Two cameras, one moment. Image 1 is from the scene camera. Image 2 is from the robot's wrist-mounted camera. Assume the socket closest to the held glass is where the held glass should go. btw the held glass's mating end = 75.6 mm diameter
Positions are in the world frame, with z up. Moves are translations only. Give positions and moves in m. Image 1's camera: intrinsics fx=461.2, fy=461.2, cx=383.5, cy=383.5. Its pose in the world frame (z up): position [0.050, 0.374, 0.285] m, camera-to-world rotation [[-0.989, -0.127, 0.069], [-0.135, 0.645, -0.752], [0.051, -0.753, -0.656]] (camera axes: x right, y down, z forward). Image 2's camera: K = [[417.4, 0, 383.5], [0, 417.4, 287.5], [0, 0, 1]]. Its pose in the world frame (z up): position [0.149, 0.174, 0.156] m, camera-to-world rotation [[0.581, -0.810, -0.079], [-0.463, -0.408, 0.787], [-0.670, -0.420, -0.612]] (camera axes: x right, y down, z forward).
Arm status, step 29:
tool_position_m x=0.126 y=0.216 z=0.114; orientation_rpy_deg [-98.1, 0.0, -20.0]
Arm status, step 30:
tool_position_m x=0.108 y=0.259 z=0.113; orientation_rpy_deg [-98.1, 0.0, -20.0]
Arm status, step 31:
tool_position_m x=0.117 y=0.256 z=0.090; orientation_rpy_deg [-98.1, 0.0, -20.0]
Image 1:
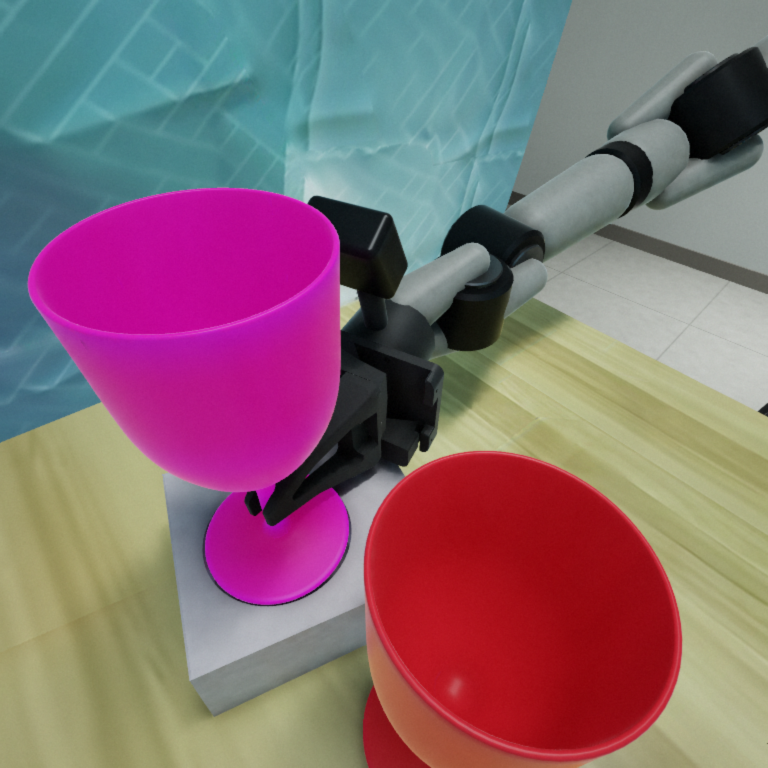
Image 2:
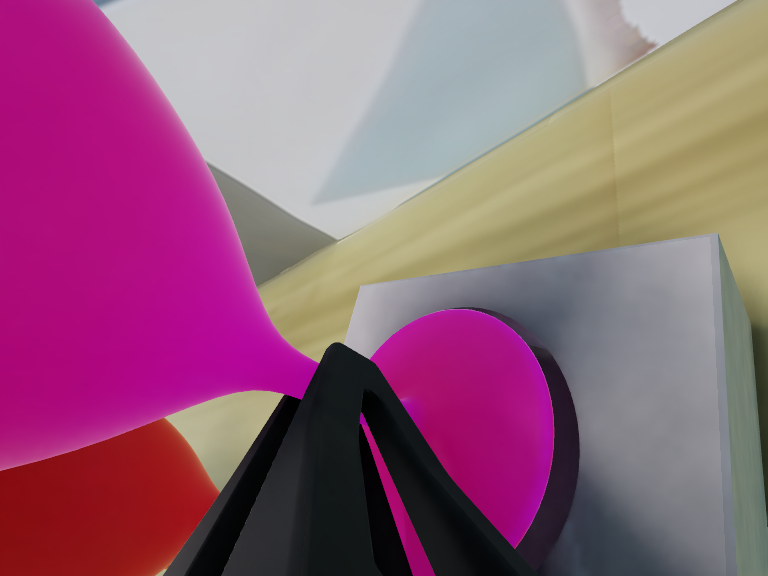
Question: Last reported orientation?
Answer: [-98.1, 0.0, -20.0]
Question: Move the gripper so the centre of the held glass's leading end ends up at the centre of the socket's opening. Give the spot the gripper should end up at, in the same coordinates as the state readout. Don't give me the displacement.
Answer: x=0.118 y=0.255 z=0.087
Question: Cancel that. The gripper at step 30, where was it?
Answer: x=0.108 y=0.259 z=0.113
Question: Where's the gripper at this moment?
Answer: x=0.117 y=0.256 z=0.090
